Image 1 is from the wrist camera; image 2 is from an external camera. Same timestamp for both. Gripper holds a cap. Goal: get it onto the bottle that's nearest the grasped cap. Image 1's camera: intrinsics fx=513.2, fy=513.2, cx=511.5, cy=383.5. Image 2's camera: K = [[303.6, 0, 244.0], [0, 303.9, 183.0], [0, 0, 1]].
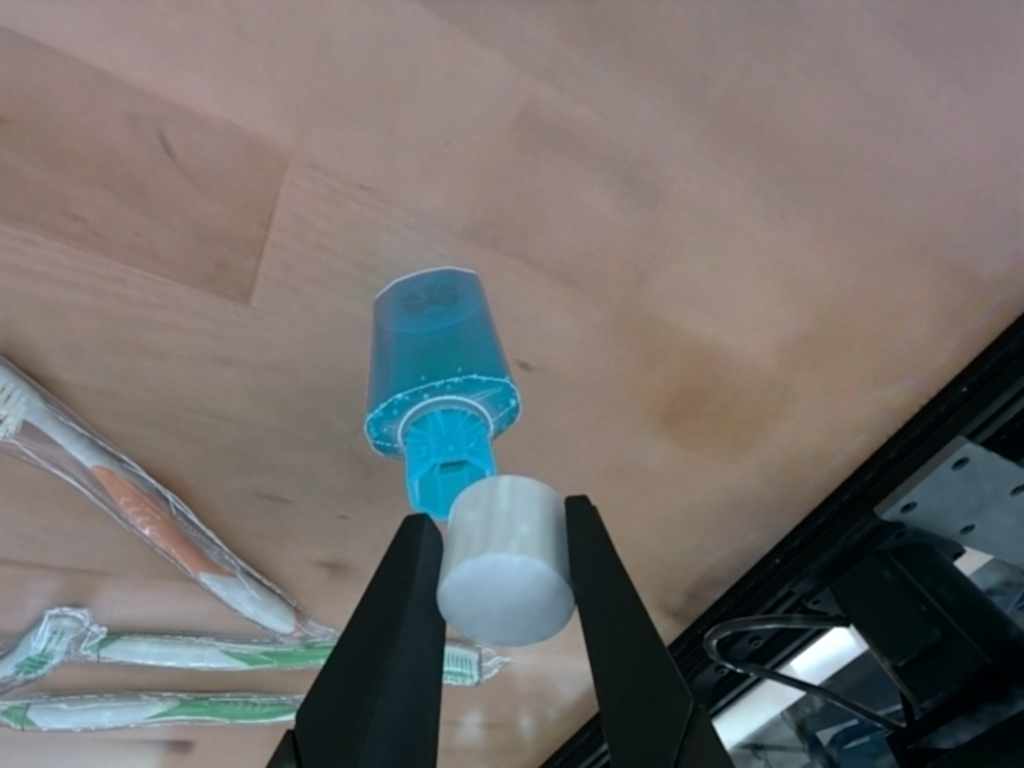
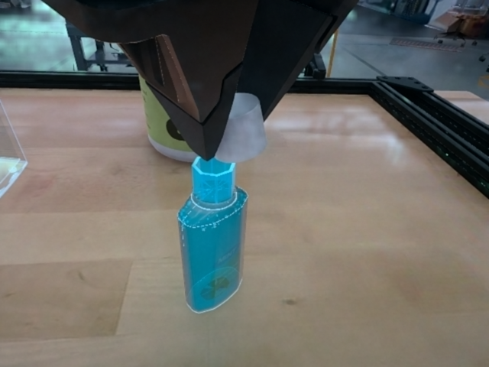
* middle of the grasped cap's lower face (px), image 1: [510, 522]
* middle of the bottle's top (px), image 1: [453, 488]
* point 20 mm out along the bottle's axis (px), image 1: [464, 577]
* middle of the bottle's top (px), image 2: [213, 163]
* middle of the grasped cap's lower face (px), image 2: [239, 146]
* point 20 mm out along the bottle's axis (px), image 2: [213, 118]
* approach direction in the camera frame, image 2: [-0.05, 0.81, 0.59]
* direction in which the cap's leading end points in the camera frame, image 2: [0.19, 0.77, 0.62]
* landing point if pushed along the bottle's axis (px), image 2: [238, 161]
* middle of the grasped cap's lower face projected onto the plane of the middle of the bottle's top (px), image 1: [504, 494]
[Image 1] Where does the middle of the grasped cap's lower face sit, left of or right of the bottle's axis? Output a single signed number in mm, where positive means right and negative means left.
10
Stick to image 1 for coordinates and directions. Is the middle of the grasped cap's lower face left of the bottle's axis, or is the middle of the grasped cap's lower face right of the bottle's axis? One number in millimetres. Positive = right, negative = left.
10
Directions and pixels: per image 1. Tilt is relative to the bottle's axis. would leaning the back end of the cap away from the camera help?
yes
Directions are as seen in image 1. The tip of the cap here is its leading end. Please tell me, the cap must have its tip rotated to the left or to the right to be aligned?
To the left.
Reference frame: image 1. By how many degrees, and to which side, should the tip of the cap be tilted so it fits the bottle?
12° to the left
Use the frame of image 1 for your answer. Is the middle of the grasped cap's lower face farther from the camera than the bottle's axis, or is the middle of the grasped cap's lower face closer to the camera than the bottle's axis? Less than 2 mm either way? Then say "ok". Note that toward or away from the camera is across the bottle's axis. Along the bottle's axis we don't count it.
farther
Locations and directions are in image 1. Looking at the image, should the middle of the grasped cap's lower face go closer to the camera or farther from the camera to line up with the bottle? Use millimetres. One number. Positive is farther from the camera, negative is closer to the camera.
-4
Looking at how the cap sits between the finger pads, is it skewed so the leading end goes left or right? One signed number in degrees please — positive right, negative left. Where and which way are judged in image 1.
-1
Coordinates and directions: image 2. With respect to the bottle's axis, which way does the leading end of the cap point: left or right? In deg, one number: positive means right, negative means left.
14
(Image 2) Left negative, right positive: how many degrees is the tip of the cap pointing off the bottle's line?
14°
